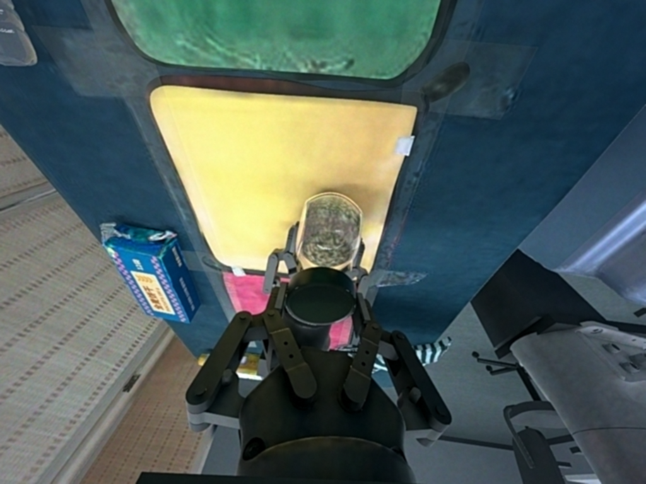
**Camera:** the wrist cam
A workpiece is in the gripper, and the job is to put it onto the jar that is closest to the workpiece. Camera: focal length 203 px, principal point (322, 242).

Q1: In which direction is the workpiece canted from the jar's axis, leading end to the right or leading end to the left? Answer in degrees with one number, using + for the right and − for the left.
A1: -5
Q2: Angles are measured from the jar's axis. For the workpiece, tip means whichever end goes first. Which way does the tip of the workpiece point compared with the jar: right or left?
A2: Left
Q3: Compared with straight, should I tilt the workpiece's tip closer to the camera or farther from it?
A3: Closer to the camera.
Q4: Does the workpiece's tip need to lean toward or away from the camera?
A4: It needs to lean toward the camera.
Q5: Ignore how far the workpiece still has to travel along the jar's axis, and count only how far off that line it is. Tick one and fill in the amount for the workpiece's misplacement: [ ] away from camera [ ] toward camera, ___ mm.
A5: Away from camera, 6.1 mm
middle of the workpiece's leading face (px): (321, 290)
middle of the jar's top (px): (325, 257)
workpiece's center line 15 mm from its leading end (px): (320, 303)
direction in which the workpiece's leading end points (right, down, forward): [0.01, -0.60, 0.80]
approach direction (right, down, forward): [0.11, -0.63, 0.77]
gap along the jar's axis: 0.0395 m
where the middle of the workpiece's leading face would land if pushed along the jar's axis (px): (325, 261)
